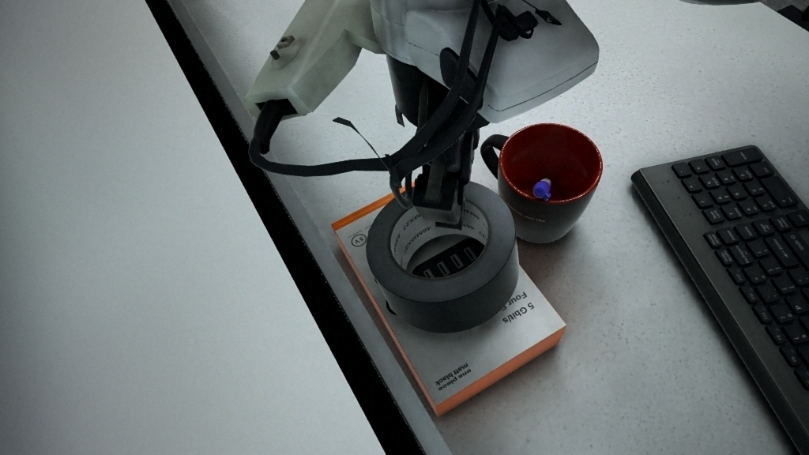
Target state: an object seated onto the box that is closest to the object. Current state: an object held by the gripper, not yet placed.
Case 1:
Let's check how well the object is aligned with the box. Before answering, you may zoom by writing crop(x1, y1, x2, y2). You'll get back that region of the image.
crop(200, 5, 650, 455)
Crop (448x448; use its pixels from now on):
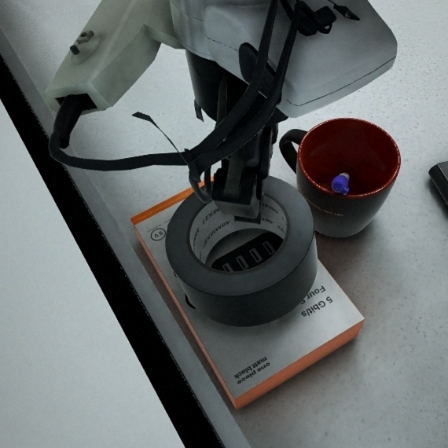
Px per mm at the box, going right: 1.1
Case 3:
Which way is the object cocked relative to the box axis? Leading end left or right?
Right
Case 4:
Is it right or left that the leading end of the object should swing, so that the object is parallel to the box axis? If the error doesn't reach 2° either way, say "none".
Left
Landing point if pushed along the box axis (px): [248, 271]
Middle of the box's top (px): [238, 264]
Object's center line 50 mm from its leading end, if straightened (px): [246, 235]
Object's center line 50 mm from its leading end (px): [237, 229]
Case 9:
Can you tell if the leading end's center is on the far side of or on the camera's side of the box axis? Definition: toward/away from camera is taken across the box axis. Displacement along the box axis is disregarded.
Camera's side
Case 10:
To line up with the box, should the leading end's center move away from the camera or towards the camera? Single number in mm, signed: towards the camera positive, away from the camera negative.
-7
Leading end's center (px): [247, 264]
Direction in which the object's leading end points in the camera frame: [0.23, 0.60, 0.77]
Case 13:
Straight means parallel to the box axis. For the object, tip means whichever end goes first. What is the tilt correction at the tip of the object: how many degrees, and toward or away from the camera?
7.5° away from the camera
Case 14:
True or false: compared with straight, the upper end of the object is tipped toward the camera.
False
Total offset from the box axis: 11 mm
